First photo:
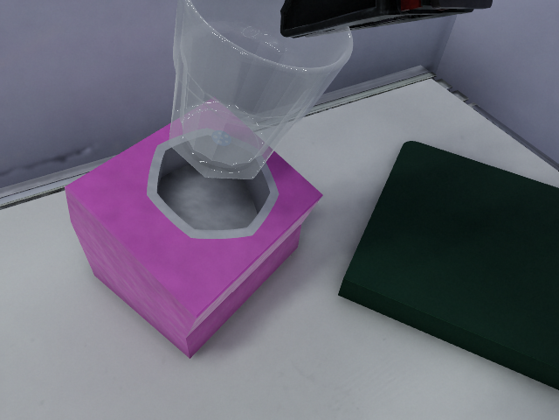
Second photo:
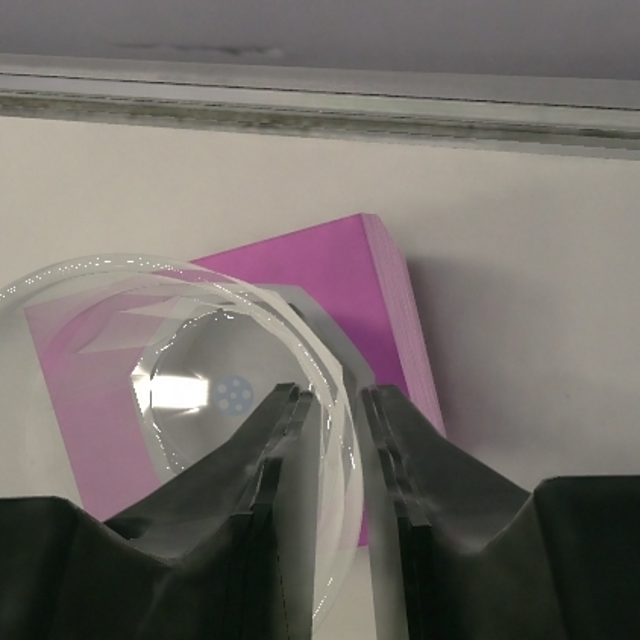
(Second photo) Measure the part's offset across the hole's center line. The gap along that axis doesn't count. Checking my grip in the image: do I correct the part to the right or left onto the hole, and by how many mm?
Left, 4 mm
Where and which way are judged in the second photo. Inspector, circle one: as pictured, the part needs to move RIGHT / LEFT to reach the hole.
Left
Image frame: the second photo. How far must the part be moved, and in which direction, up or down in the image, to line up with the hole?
11 mm down
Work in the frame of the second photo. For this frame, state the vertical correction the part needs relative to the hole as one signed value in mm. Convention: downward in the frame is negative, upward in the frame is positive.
-11 mm
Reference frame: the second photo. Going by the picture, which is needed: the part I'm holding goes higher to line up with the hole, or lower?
lower
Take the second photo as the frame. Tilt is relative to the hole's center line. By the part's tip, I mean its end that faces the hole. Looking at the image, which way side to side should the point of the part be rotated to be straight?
Right
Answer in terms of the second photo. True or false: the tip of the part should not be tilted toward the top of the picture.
False
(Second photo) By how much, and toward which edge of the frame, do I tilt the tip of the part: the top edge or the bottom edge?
2° toward the top edge
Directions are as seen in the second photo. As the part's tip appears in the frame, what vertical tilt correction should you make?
Tip tilted up
